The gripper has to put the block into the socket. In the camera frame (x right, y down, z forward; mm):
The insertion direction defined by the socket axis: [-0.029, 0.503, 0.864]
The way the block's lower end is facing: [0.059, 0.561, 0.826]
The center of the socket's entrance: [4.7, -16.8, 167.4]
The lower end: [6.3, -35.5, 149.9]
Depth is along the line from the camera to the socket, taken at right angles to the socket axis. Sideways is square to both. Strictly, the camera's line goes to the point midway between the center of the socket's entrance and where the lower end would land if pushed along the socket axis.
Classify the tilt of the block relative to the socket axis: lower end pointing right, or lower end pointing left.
Right
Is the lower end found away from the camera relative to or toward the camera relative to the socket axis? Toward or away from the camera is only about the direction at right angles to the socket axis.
Away
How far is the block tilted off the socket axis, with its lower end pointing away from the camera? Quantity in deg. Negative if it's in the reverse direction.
-4
